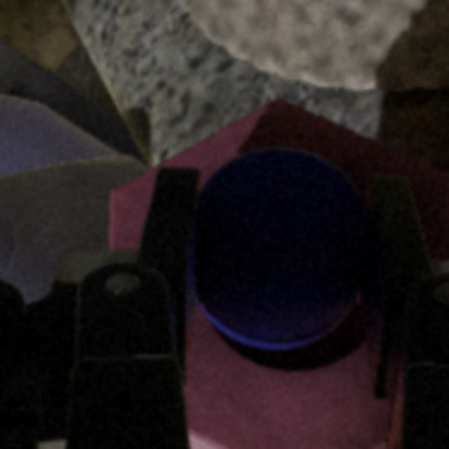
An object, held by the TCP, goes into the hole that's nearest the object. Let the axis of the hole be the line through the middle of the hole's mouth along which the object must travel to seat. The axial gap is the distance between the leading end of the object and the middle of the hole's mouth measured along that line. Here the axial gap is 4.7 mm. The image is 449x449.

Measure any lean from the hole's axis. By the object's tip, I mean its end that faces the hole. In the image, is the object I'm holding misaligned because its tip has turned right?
Yes
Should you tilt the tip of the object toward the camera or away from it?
away
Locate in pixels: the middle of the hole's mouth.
(293, 280)
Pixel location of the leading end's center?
(275, 270)
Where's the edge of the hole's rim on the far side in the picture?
(312, 196)
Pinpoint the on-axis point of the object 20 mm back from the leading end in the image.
(282, 216)
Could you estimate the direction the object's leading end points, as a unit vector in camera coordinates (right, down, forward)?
[0.00, 0.64, 0.77]
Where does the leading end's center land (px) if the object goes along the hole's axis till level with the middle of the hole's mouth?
(274, 279)
